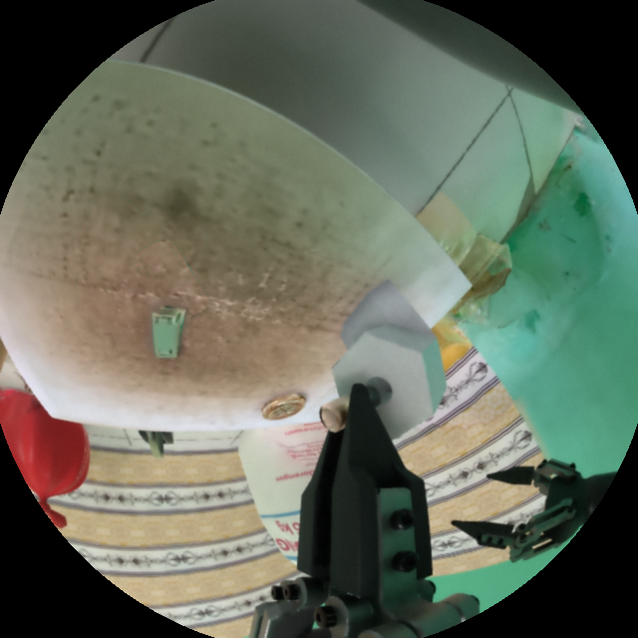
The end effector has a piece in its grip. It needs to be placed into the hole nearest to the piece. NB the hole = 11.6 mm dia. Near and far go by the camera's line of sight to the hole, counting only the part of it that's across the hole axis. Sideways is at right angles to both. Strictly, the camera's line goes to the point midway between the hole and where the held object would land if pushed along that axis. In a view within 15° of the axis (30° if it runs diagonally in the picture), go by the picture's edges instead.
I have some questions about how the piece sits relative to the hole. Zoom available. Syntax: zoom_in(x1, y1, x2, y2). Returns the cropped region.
zoom_in(300, 350, 410, 460)
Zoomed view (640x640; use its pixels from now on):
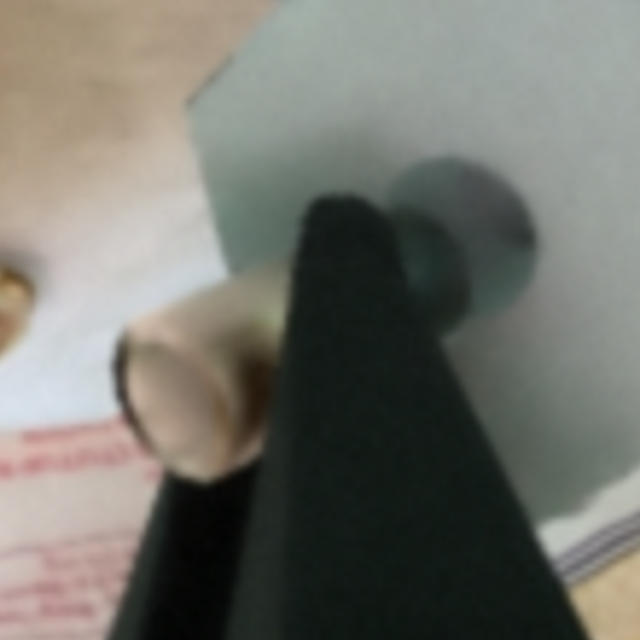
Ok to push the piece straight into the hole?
No. Tilt the piece's rear end 7 degrees toward the bottom of the picture and 7 degrees to the near side, pivoting on its leading end. Then slide it straight in.
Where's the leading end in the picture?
[412, 274]
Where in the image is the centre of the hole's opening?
[457, 239]
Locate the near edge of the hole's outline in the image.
[516, 189]
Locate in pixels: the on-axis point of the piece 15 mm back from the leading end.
[243, 364]
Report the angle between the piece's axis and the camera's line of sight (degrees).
44
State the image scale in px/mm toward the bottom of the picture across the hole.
15.0
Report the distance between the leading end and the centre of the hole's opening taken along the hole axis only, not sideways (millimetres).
6
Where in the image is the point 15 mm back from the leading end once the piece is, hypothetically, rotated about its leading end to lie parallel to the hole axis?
[279, 377]
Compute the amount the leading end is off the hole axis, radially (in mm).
0
